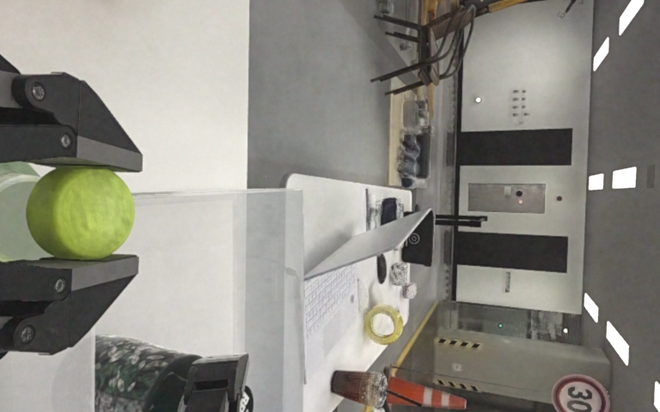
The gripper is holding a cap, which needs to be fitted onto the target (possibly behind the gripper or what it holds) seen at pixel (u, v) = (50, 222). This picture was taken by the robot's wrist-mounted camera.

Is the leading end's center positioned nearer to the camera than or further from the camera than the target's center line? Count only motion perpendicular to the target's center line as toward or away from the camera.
further
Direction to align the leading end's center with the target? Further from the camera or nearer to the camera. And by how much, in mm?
nearer, 5 mm
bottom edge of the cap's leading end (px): (71, 259)
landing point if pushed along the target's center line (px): (66, 211)
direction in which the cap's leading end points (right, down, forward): [-0.91, 0.00, 0.41]
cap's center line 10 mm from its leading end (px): (95, 212)
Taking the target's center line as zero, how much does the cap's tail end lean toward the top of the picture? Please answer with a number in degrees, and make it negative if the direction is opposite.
1
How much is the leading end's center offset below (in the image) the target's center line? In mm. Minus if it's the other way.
-4
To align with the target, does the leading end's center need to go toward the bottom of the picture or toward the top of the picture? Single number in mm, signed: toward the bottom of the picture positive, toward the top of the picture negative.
4
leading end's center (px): (74, 212)
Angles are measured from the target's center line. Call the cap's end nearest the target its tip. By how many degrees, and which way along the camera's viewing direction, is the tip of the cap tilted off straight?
3° away from the camera
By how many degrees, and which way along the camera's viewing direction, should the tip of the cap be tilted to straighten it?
3° toward the camera
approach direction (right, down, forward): [-0.93, -0.03, 0.37]
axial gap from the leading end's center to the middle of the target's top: 4 mm
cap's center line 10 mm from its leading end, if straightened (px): (96, 213)
